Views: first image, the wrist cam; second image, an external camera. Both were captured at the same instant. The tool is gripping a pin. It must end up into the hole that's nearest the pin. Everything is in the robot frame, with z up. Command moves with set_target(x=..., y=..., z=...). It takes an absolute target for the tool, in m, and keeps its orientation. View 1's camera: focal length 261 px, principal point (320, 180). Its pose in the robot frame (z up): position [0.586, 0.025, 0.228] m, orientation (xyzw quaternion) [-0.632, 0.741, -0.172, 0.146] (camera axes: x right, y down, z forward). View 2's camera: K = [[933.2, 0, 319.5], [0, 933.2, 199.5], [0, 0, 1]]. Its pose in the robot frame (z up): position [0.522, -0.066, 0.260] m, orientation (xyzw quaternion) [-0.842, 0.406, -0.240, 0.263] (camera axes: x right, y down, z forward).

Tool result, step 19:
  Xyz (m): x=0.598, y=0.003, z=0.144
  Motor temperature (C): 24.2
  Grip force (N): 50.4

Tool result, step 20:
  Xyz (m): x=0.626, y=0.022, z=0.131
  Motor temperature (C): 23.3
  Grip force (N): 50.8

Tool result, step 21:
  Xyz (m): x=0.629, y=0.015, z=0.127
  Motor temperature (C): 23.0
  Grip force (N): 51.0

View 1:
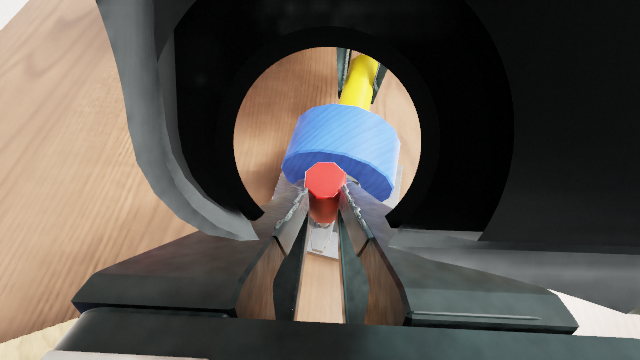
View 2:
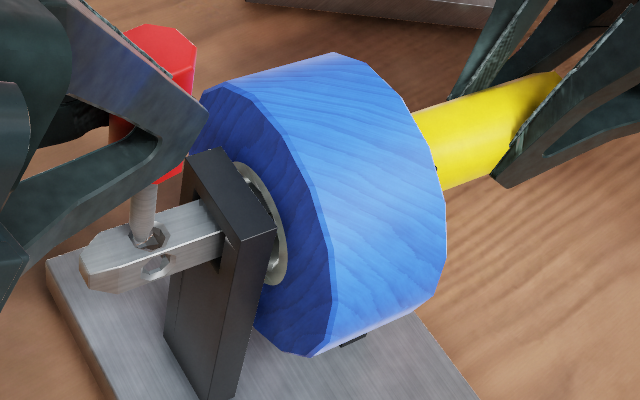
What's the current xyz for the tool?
x=0.629, y=0.015, z=0.127
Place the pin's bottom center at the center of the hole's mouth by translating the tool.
set_target(x=0.632, y=0.014, z=0.126)
